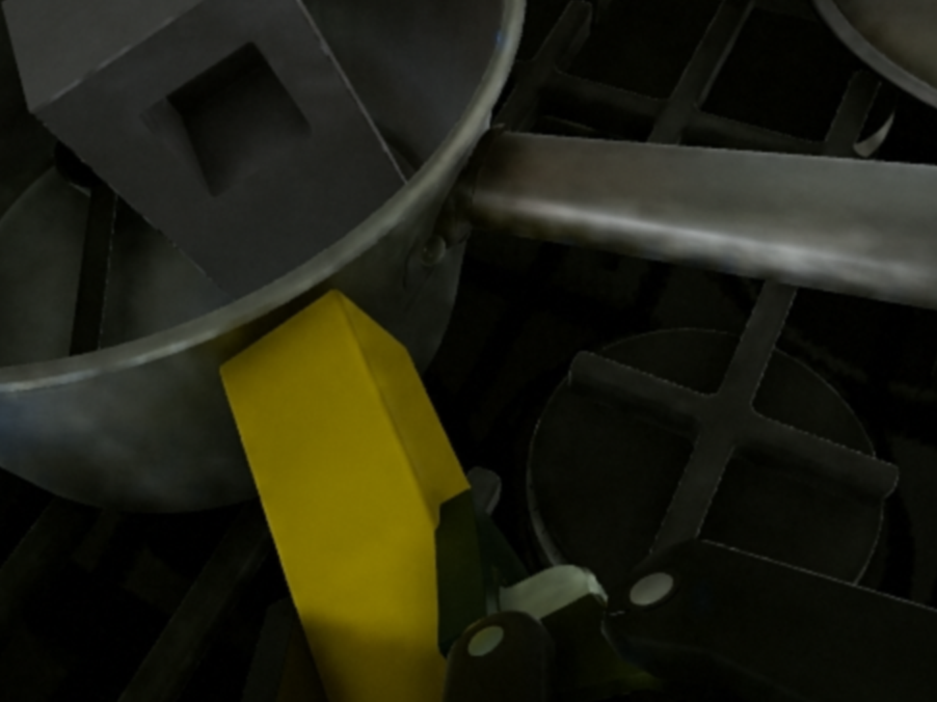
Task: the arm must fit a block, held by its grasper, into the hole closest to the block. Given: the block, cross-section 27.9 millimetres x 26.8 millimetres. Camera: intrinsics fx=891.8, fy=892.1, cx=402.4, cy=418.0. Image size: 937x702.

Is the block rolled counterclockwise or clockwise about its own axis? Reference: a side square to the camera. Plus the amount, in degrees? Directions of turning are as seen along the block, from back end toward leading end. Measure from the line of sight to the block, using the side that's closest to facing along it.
21° counterclockwise
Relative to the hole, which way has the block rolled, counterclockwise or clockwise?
Counterclockwise
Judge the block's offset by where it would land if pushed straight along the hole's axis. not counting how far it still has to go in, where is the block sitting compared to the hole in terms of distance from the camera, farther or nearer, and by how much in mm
farther, 2 mm
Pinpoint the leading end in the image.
x=315, y=355
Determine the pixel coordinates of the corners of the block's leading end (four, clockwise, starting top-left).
x=215, y=366, x=334, y=284, x=406, y=346, x=299, y=415
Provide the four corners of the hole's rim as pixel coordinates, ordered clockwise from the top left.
x=136, y=115, x=252, y=39, x=316, y=133, x=213, y=198
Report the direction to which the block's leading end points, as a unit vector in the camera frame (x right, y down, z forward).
[-0.35, -0.80, 0.49]
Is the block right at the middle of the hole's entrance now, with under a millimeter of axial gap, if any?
No
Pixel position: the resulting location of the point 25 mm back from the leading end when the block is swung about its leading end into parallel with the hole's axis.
x=360, y=463
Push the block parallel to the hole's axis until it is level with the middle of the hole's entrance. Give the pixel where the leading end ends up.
x=224, y=135
